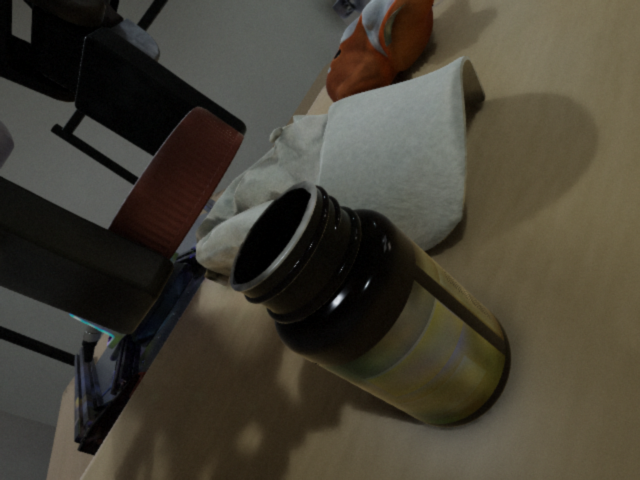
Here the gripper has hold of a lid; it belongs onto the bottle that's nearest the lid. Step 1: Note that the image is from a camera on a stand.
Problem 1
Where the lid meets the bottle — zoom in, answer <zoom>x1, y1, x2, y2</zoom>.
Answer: <zoom>110, 90, 450, 430</zoom>
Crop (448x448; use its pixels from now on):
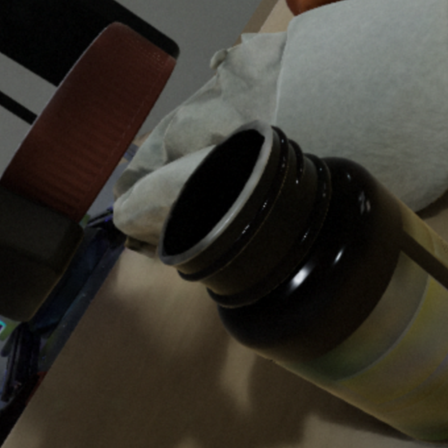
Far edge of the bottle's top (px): (189, 175)
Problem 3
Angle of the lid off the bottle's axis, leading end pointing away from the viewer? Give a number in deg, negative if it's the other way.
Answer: -5
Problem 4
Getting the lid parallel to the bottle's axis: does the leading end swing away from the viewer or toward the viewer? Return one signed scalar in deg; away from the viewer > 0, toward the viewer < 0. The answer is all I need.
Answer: 5
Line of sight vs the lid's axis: 87°
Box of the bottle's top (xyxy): [156, 118, 269, 264]
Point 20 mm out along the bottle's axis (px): (125, 127)
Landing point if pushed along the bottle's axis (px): (199, 220)
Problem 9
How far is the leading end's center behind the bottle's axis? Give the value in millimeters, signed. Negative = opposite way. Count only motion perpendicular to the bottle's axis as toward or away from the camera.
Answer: -6
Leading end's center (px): (110, 161)
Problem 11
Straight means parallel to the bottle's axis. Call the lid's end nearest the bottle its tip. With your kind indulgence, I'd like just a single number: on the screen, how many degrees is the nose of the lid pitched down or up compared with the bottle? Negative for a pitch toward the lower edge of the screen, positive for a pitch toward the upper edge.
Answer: +4°
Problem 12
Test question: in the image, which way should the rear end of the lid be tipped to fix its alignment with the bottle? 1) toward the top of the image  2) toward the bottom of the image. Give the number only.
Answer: 1
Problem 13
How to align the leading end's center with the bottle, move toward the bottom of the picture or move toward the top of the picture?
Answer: Up
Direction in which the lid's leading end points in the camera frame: [0.78, 0.50, 0.37]
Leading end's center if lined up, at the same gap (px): (128, 129)
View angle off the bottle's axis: 71°
